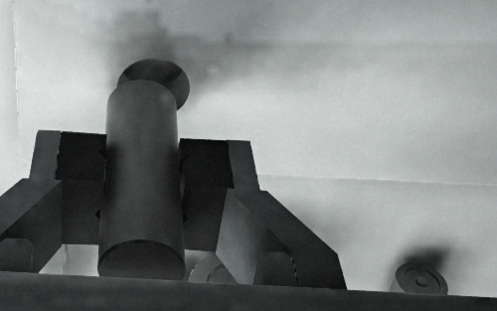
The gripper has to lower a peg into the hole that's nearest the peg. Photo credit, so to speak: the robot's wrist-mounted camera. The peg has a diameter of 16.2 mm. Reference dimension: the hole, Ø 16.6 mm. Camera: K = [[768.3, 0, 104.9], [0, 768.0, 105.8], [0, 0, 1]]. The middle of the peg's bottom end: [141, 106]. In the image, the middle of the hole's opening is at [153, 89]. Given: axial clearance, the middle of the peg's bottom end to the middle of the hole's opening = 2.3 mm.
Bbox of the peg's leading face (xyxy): [106, 78, 176, 132]
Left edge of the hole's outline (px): [117, 89]
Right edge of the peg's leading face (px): [176, 105]
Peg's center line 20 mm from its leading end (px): [141, 164]
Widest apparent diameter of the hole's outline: 72 px
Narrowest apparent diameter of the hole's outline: 59 px
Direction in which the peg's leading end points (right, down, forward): [0.04, -0.62, 0.78]
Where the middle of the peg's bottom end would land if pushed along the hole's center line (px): [141, 100]
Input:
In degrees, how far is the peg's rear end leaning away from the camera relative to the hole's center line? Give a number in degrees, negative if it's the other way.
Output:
2
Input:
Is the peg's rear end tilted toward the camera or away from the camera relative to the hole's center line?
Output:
Away
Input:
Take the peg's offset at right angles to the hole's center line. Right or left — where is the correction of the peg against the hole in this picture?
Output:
Right
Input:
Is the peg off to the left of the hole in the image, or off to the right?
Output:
It's off to the left.
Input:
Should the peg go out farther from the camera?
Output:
No
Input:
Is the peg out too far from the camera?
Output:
Yes
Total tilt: 3°
